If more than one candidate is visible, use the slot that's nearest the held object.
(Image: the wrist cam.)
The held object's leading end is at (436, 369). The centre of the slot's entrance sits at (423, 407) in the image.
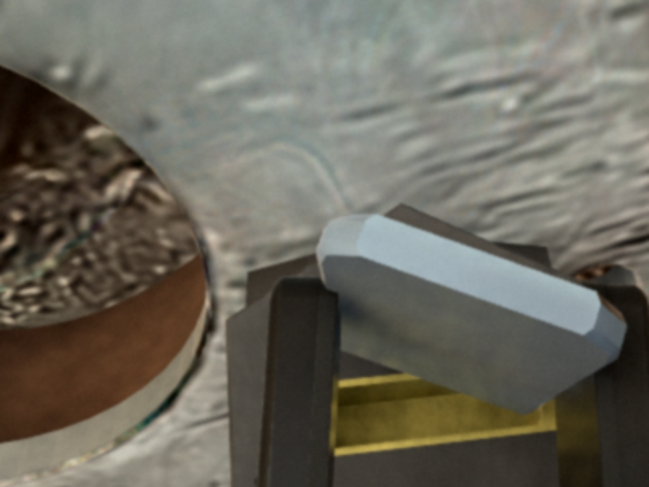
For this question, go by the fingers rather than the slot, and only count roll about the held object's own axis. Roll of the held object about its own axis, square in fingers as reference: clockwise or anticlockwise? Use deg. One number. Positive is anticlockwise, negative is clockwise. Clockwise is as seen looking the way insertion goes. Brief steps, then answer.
Across its leading end, its midline runs from (338, 334) to (534, 404)
Square in the fingers, that would run from (331, 367) to (539, 371)
So it's rolled about 18° clockwise
So: -18
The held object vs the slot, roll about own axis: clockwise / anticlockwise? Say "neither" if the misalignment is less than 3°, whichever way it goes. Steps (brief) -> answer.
Across its leading end, its midline runs from (338, 334) to (534, 404)
Matched to the slot, that would run from (331, 380) to (538, 358)
So it's rolled about 25° clockwise
So: clockwise
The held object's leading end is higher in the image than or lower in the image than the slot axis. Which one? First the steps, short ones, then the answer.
Leading end at (436, 369), slot at (423, 407)
Gap along the axis ≈ 1.6 mm
Pushed straight in, it lands at (435, 371)
Its miss has a component of 36.8 px toward the top of the picture
Scale that way ≈ 6.98 px/mm
Offset = 36.8 / 6.98 = 5.3 mm
So: higher
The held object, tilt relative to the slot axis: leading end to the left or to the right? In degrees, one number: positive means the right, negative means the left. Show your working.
Leading end at (436, 369)
50 mm back along its center line: (465, 303)
If it were straight, that would be at (465, 270)
The difference has a component of 0.1 px to the left
At about 10.09 px/mm, that's 0.1 / 10.09 = 0.0 mm
Its rear end leans asin(0.0 / 50) = 0° that way
So: 0
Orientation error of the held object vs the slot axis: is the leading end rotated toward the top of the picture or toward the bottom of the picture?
up
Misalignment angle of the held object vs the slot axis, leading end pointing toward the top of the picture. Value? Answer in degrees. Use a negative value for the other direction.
4
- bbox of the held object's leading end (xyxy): [337, 326, 535, 412]
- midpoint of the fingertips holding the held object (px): (455, 305)
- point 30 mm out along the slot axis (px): (435, 366)
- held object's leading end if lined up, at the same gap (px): (423, 406)
